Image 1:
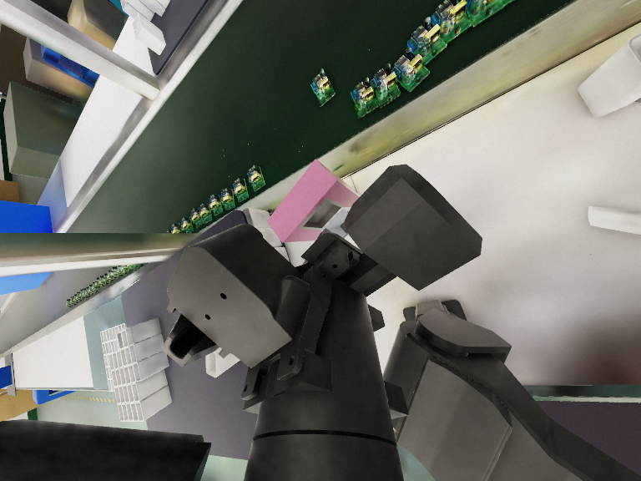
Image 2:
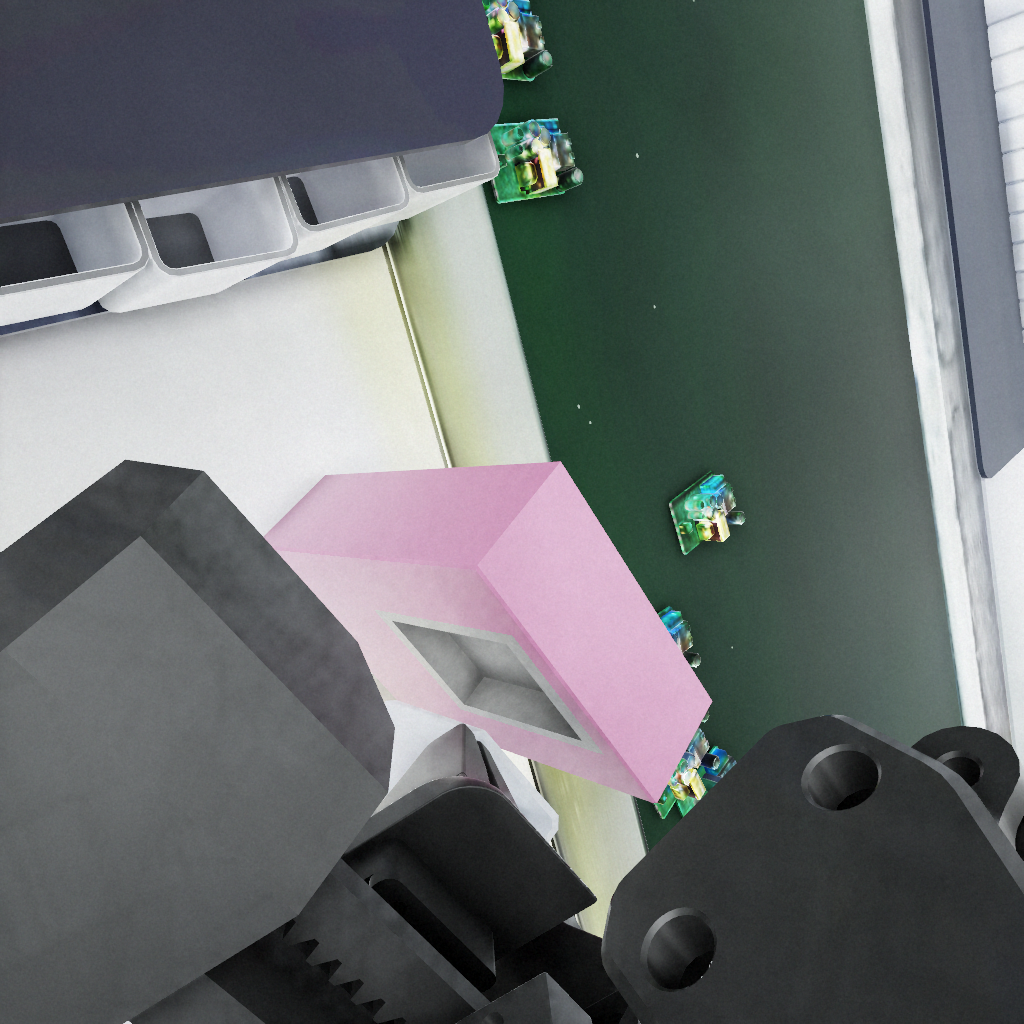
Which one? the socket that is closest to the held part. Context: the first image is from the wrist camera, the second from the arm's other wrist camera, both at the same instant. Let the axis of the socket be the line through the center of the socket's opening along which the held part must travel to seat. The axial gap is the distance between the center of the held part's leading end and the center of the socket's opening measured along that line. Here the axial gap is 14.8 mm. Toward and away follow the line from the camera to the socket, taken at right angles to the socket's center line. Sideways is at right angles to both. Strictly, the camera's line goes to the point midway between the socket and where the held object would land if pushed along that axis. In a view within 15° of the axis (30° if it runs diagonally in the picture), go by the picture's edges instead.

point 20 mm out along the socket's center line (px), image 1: [334, 228]
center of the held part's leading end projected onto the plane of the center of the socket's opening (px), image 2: [503, 708]
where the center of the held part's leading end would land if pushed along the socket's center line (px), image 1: [332, 208]
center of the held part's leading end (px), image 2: [472, 753]
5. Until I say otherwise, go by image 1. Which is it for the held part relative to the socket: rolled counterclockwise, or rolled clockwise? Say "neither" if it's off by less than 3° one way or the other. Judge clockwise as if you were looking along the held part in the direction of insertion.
counterclockwise
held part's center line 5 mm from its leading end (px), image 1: [343, 220]
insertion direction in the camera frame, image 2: [0.55, -0.68, 0.48]
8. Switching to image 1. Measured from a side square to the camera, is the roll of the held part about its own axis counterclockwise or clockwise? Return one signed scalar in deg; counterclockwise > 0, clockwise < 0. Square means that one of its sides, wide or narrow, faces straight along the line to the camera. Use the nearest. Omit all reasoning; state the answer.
19
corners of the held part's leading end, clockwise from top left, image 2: [393, 696], [481, 726], [561, 819], [465, 775]
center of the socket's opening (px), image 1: [323, 216]
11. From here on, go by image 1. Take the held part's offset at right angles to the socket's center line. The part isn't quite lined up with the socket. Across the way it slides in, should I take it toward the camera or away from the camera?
away
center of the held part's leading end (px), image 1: [340, 217]
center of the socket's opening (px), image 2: [482, 678]
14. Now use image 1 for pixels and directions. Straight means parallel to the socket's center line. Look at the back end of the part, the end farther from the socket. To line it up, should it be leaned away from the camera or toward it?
Toward it
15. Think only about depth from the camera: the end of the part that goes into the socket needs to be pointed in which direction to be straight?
Away from the camera
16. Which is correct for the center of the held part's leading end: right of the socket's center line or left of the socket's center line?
right
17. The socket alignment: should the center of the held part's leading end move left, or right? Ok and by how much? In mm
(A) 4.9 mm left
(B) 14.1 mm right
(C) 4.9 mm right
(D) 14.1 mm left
D
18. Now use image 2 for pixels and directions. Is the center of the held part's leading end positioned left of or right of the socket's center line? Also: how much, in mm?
right, 9.3 mm
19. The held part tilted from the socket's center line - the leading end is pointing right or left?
right
